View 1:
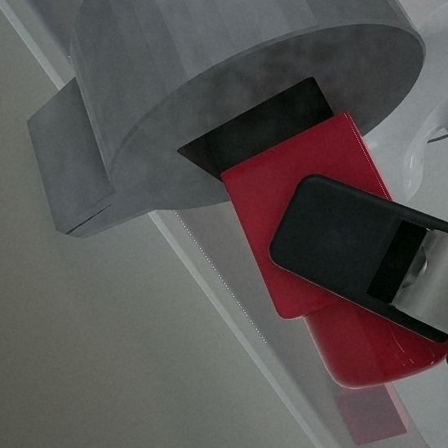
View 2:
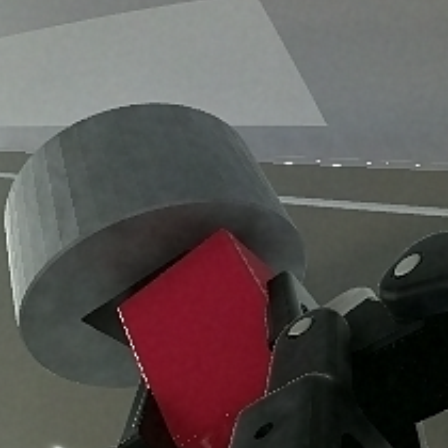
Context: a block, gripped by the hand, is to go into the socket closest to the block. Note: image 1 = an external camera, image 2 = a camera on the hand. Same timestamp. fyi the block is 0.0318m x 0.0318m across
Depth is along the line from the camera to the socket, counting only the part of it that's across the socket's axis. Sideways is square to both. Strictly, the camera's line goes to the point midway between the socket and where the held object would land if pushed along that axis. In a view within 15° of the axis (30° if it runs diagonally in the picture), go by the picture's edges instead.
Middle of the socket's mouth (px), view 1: [261, 137]
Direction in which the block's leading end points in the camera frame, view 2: [-0.40, -0.61, 0.68]
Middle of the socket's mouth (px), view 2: [169, 311]
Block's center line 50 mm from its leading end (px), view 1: [382, 347]
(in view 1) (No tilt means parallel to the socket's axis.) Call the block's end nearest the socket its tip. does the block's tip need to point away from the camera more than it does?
yes
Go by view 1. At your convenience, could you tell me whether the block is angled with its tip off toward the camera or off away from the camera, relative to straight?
Toward
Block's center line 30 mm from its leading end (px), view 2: [255, 394]
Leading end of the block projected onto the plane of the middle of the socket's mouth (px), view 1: [288, 143]
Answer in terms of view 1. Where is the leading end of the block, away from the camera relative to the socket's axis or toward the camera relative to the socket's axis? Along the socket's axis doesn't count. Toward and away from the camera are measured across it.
Away
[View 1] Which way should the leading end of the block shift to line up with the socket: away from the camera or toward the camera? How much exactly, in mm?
Toward, 11.2 mm
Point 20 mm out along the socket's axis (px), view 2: [192, 375]
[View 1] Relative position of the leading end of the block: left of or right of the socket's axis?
Right
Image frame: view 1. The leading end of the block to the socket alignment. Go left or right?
Left
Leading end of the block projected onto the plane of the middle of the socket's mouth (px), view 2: [198, 281]
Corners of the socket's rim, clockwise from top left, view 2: [79, 319], [188, 248], [251, 301], [154, 360]
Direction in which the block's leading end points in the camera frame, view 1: [-0.30, -0.90, 0.30]
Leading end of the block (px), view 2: [203, 293]
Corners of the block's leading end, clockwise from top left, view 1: [218, 173], [346, 109], [365, 141], [256, 192]
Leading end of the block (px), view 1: [295, 157]
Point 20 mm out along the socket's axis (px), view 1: [294, 209]
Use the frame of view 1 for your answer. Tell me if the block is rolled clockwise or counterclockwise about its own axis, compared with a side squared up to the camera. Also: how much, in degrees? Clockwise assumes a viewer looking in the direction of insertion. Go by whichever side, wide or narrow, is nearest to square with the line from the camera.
Counterclockwise, 7°
